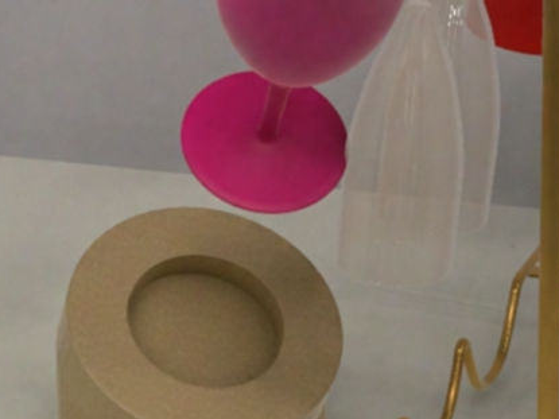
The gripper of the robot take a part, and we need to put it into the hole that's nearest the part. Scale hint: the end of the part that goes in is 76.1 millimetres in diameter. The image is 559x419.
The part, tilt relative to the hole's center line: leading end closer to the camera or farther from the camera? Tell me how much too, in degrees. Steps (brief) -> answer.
If it were straight, the part would be seen about 40° from end-on
It's seen about 35° from end-on
Its tail end leans 40 - 35 = 5° closer to the camera, so its leading end points farther from the camera
Answer: Farther, 5°
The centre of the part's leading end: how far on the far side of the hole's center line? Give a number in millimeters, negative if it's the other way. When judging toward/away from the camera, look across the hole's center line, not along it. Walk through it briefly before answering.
Leading end at (264, 142), hole at (205, 320)
Gap along the axis ≈ 142.4 mm
Pushed straight in, it lands at (201, 320)
Its miss has a component of 1.4 px closer to the camera
Scale that way ≈ 1.66 px/mm
Offset = 1.4 / 1.66 = 0.8 mm
Answer: -0.8
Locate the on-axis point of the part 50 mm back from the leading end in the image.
(281, 78)
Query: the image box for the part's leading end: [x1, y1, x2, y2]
[180, 72, 348, 214]
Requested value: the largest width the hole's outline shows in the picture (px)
160 px
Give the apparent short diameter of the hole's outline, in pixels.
129 px
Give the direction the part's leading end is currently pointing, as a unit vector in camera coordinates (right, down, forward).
[-0.10, 0.48, 0.87]
